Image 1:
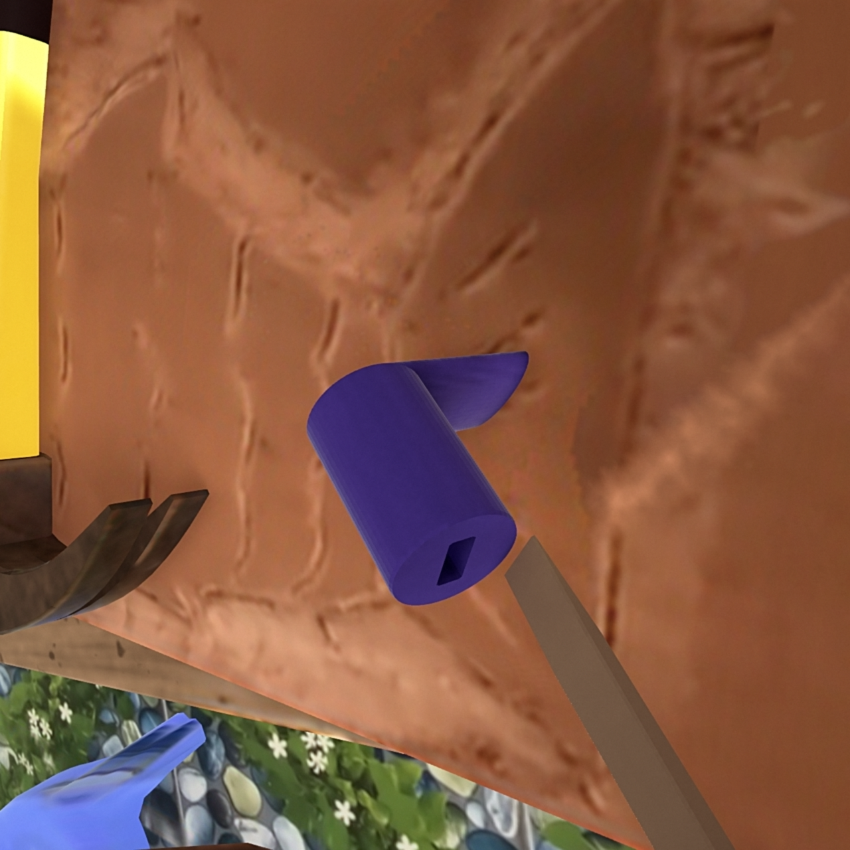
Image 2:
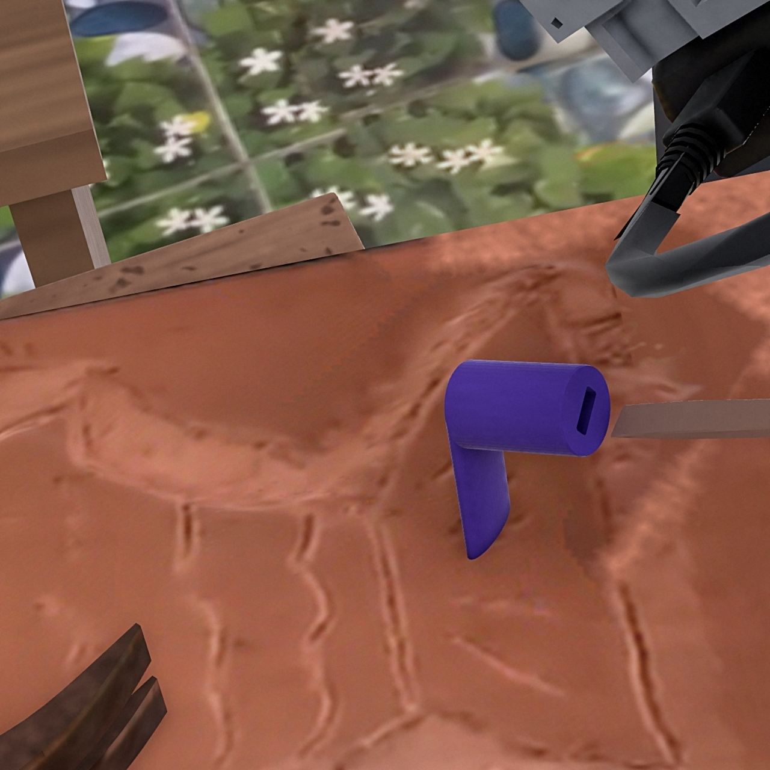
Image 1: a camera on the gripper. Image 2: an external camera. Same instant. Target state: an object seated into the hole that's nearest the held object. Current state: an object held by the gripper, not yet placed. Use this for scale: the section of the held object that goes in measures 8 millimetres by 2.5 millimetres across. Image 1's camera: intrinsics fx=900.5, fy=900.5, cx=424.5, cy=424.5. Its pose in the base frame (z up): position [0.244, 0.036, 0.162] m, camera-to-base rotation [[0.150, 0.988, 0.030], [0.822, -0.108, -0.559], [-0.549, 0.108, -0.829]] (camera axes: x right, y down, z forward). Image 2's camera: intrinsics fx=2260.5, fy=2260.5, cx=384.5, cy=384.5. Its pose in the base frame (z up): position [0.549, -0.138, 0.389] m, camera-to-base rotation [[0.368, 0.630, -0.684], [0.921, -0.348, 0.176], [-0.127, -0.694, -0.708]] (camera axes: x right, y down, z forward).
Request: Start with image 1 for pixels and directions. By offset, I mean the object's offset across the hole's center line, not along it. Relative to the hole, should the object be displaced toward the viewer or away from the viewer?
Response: Toward the viewer
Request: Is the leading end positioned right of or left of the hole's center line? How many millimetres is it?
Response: right, 7 mm
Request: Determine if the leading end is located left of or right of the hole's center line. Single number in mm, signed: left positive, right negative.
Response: -7
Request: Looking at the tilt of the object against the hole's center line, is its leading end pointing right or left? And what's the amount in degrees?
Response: right, 2 degrees
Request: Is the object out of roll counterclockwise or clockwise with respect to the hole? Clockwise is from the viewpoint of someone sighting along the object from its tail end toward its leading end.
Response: clockwise
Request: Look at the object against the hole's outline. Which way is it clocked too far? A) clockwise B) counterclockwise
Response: A
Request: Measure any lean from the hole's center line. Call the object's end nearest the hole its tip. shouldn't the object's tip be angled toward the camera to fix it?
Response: yes
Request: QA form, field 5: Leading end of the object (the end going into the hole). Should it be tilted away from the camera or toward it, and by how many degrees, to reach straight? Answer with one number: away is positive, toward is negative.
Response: -4°
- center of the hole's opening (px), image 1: (455, 561)
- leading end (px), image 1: (519, 556)
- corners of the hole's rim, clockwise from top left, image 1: (449, 543), (476, 535), (461, 578), (435, 586)
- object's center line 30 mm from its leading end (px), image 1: (648, 772)
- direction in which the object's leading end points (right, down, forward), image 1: [-0.39, -0.67, 0.63]
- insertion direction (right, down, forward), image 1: [-0.45, -0.69, 0.57]
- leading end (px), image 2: (617, 421)
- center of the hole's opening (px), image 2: (586, 410)
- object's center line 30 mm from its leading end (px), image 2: (749, 418)
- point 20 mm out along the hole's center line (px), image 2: (675, 416)
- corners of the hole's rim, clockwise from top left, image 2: (587, 385), (596, 392), (585, 436), (576, 429)
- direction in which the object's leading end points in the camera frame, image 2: [-0.76, 0.03, 0.65]
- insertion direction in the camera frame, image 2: [-0.79, -0.04, 0.61]
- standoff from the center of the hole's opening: 3 mm
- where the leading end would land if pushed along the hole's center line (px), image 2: (606, 420)
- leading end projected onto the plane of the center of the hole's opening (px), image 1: (509, 540)
